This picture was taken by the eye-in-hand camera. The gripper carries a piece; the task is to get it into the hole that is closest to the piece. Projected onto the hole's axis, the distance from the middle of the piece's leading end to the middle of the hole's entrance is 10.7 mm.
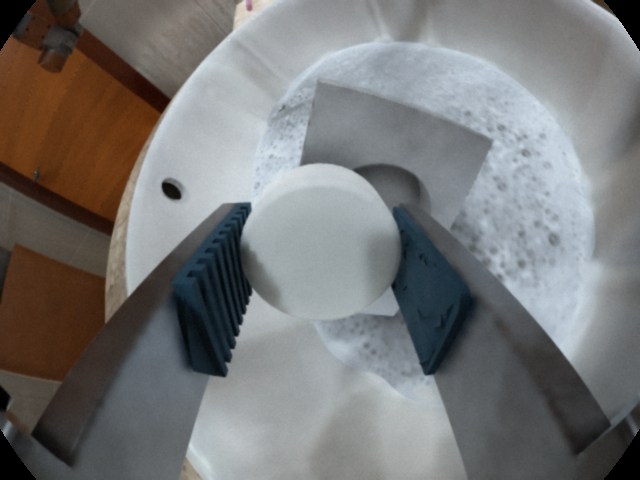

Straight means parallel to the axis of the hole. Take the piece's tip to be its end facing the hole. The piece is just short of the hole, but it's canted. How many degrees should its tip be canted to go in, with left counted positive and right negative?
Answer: -3°
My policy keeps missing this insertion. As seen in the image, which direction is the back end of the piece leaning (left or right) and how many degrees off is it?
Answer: Right, 3 degrees
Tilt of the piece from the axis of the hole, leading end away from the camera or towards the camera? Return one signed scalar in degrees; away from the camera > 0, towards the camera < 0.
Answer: 12
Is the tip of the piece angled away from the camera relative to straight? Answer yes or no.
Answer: yes
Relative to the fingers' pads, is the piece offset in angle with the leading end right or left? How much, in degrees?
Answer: right, 1°
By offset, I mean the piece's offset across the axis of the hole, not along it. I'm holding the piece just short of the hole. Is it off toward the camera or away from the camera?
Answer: It's off toward the camera.
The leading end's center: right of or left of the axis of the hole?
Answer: left
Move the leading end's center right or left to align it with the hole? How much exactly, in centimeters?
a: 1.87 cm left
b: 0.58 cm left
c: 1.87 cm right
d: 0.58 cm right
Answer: c
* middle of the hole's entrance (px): (376,218)
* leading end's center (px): (320,228)
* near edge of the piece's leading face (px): (306,163)
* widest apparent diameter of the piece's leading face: 130 px
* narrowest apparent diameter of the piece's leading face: 119 px
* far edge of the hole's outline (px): (379,260)
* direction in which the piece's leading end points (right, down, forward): [0.00, -0.43, 0.90]
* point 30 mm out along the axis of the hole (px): (394,280)
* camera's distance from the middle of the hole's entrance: 9.2 cm
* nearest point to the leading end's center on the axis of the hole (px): (381,236)
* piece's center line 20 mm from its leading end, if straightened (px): (320,275)
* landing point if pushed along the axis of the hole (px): (321,210)
